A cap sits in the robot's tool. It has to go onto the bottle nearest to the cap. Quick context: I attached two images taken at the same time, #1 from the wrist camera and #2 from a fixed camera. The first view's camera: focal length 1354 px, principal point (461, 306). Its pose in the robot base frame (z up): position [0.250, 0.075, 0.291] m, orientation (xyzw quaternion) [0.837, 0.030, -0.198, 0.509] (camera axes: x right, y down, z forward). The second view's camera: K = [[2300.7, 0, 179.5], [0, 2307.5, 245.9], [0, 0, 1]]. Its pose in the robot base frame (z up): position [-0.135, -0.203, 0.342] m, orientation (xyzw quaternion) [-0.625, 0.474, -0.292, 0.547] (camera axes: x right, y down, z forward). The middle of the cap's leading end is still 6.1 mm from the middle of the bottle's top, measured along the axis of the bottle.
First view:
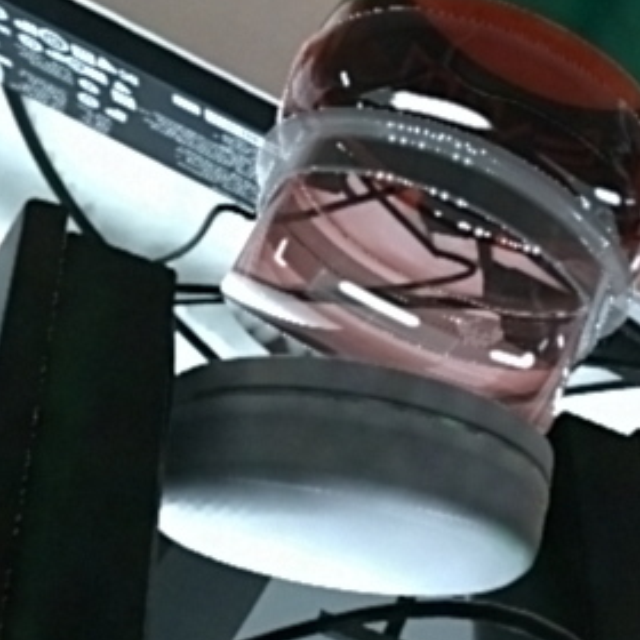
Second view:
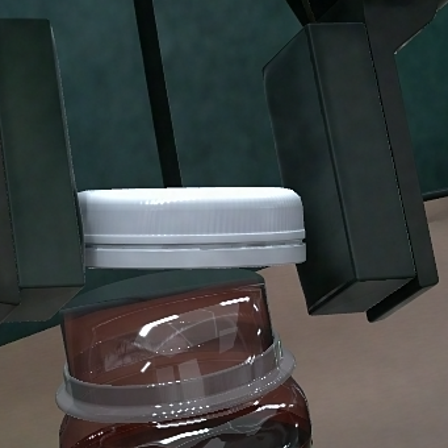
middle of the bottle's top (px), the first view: (384, 360)
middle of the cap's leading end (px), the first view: (356, 433)
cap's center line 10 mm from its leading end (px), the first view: (339, 529)
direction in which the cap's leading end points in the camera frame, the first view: [0.13, -0.90, 0.42]
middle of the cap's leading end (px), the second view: (184, 263)
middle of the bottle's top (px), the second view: (161, 296)
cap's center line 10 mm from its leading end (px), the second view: (184, 202)
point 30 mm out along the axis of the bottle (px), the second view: (133, 122)
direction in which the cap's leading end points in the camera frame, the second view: [0.02, 1.00, 0.04]
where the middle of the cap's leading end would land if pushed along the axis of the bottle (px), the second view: (190, 298)
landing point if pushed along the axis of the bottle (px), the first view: (379, 381)
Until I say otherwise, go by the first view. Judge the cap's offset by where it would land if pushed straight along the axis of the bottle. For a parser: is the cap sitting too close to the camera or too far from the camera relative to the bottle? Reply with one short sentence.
It is too far from the camera.
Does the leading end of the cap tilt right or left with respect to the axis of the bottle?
left
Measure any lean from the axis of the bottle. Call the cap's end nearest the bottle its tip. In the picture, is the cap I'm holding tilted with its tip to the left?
Yes
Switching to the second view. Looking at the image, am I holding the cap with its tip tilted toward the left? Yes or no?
Yes
